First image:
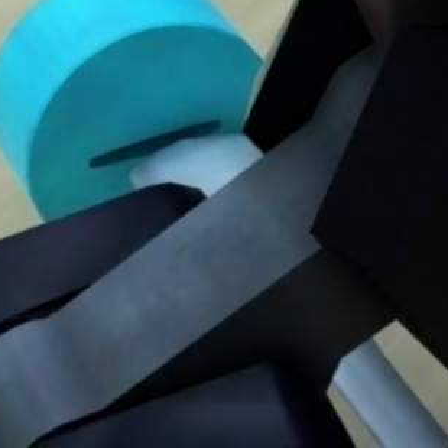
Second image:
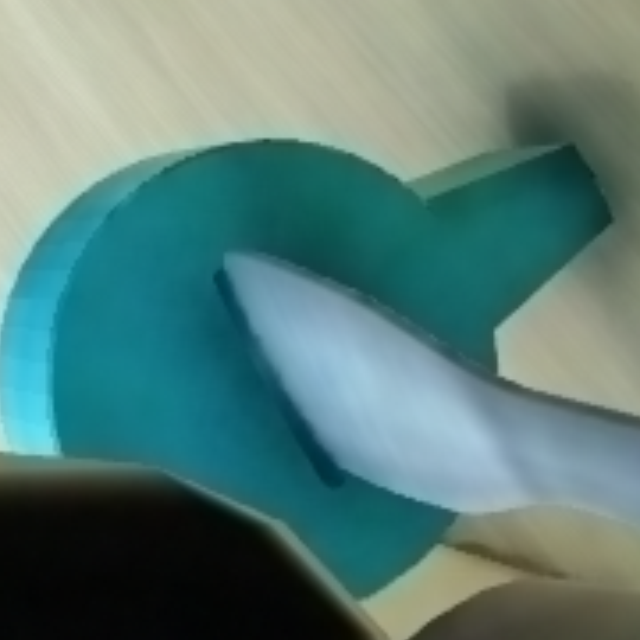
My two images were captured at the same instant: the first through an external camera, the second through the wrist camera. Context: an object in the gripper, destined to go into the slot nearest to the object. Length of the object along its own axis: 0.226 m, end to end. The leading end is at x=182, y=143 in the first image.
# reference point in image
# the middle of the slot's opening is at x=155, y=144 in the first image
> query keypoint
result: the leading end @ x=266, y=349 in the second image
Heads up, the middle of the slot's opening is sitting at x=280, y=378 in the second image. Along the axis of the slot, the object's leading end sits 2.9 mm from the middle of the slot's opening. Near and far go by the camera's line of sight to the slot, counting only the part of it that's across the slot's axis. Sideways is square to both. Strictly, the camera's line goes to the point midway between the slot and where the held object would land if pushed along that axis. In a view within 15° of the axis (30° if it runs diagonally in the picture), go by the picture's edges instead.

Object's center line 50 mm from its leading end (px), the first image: x=300, y=310
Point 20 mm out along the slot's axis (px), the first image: x=202, y=207
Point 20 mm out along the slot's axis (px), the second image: x=357, y=389
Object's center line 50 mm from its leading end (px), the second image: x=483, y=413
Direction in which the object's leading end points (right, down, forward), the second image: [-0.27, 0.04, 0.96]
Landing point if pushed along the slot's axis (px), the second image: x=256, y=348
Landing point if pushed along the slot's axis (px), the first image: x=175, y=135

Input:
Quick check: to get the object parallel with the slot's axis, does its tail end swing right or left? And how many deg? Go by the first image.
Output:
Right, 1.3°

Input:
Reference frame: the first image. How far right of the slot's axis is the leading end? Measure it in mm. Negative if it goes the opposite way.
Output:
3.5

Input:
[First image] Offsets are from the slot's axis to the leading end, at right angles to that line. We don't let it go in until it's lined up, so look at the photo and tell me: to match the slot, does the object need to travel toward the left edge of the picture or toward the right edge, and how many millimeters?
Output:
Toward the left edge, 3.5 mm

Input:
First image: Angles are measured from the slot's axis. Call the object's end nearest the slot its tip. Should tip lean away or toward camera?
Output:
toward

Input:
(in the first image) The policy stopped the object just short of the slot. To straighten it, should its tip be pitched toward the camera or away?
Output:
Its tip should be pitched toward the camera.
